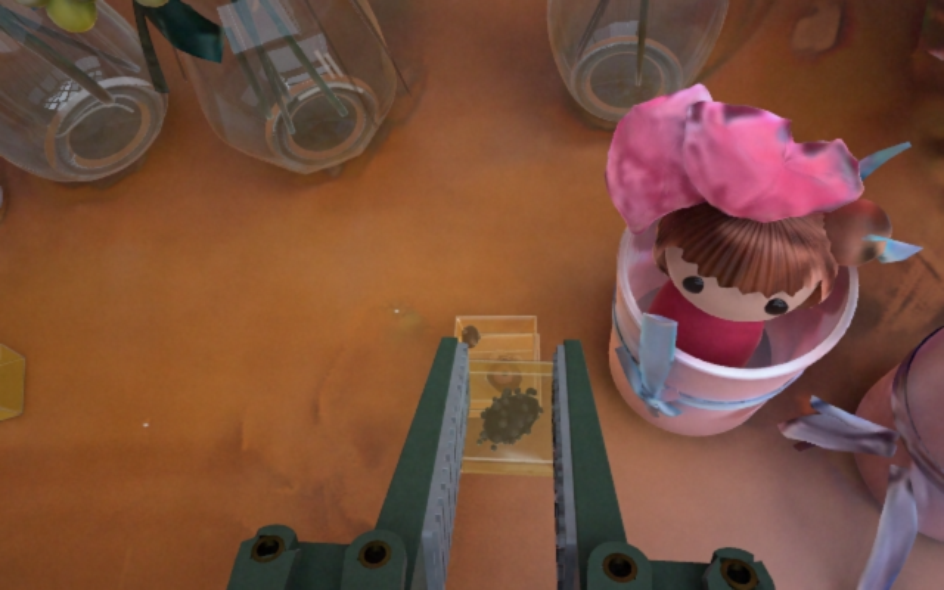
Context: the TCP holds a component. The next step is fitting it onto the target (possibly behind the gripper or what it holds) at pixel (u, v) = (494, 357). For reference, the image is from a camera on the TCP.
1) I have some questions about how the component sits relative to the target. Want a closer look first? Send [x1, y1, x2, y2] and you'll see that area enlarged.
[300, 130, 760, 590]
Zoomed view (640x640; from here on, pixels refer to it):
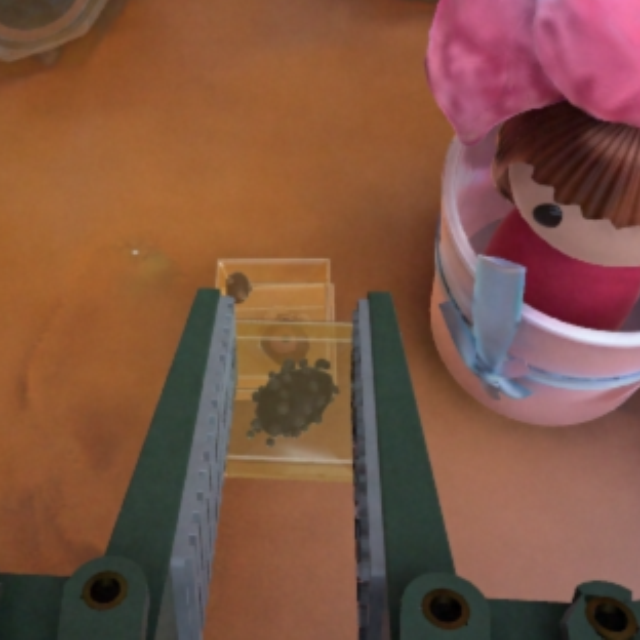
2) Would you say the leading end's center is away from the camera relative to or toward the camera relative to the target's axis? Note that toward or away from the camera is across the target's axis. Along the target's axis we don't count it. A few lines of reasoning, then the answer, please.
Leading end at (293, 406), target at (271, 316)
Gap along the axis ≈ 17.5 mm
Pushed straight on, it lands at (299, 422)
Its miss has a component of 109.4 px toward the camera
Scale that way ≈ 3.98 px/mm
Offset = 109.4 / 3.98 = 27.5 mm
Answer: toward
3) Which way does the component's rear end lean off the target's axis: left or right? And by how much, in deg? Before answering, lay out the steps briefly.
Leading end at (293, 406)
10 mm back along its center line: (292, 395)
If it were straight, that would be at (290, 396)
The difference has a component of 2.8 px right
At about 4.75 px/mm, that's 2.8 / 4.75 = 0.6 mm
Its rear end leans asin(0.6 / 10) = 3° that way, so its leading end points left
Answer: right, 3 deg
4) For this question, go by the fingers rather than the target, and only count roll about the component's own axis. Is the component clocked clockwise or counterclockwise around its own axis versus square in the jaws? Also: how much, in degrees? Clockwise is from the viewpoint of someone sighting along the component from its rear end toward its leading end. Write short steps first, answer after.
Across its leading end, its midline runs from (227, 404) to (361, 409)
Square in the fingers, that would run from (227, 404) to (361, 409)
So it's rolled about 0°
Answer: 0 deg
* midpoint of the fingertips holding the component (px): (293, 344)
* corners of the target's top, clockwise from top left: (216, 258), (330, 257), (330, 379), (209, 378)
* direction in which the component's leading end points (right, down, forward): [0.08, 0.42, 0.90]
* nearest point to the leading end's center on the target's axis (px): (263, 293)
